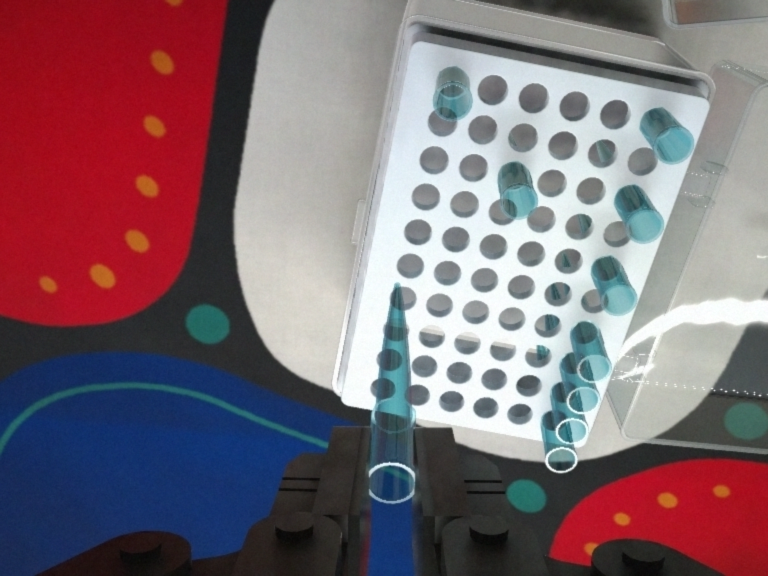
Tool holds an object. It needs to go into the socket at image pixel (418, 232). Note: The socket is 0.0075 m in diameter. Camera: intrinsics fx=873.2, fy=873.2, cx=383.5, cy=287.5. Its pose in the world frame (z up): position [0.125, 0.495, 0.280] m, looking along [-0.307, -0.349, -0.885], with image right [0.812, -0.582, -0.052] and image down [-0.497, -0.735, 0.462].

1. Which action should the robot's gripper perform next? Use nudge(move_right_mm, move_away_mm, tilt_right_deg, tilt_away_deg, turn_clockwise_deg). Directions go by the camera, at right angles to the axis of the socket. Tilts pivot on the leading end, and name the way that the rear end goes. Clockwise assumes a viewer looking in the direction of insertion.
nudge(4.4, 0.1, -1, -1, 0)
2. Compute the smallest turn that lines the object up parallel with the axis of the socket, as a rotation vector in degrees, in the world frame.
[-1, -1, 0]
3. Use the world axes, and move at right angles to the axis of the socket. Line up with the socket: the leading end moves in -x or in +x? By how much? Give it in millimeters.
3.4 mm +x
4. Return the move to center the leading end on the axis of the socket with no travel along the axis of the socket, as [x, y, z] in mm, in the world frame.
[3.4, -2.8, 0.0]
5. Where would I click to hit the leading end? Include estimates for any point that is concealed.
(397, 285)
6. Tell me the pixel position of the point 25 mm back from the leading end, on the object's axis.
(395, 339)
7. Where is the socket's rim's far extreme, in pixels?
(417, 244)
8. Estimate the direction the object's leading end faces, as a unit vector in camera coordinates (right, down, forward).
[0.03, -0.47, 0.88]
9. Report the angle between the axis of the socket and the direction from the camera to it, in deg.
24
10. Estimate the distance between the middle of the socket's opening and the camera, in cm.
23.9 cm
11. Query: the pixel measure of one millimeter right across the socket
3.7
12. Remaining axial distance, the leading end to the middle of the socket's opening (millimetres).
32.3 mm
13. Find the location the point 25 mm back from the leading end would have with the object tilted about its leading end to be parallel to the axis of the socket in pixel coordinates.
(392, 338)
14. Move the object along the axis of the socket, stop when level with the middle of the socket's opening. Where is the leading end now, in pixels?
(402, 230)
